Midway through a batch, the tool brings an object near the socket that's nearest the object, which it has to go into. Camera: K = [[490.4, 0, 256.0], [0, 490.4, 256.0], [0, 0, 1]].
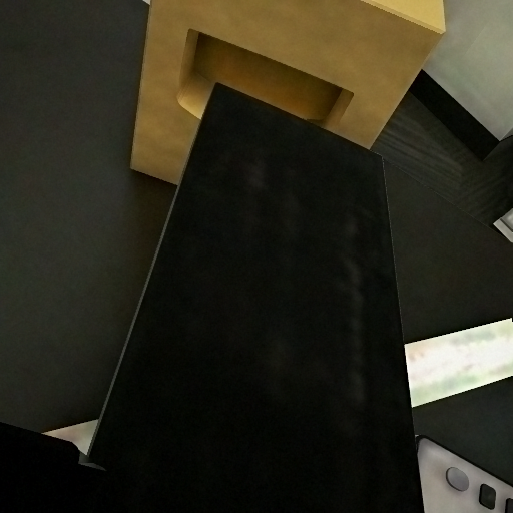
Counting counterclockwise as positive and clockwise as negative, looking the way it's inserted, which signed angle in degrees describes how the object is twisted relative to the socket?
-5°
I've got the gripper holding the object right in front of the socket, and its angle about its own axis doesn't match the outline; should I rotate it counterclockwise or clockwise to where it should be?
Rotate it 5° counterclockwise.
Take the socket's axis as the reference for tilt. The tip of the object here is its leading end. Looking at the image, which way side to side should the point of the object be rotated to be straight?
Right
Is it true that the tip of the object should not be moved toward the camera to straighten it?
No
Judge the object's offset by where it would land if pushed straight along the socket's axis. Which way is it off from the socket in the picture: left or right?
Right
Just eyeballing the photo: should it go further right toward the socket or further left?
It should go further left.
